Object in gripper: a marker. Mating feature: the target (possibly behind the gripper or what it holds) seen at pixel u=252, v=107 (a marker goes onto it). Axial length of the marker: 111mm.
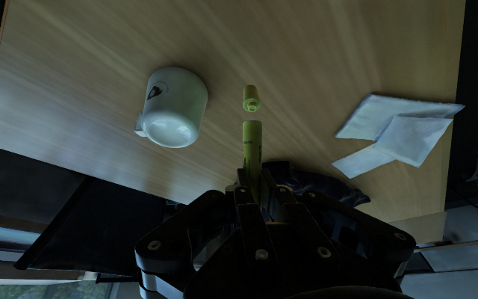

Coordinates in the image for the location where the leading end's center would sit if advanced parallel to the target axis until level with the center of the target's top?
(250, 105)
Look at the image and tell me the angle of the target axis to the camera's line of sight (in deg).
41.5
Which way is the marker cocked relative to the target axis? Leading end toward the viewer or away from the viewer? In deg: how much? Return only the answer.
28.4° toward
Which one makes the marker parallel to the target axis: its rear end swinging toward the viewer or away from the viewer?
toward
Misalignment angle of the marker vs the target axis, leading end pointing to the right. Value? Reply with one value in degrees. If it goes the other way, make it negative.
+7.5
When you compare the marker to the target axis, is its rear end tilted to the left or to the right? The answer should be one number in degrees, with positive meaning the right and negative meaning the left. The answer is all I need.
-7.5
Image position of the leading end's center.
(252, 122)
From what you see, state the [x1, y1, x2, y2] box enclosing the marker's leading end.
[242, 119, 262, 125]
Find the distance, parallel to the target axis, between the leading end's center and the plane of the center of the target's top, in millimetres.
24.5 mm
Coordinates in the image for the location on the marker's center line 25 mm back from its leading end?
(252, 148)
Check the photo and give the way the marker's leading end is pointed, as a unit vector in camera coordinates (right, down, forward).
[0.01, -0.99, 0.13]
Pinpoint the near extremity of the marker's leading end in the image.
(251, 119)
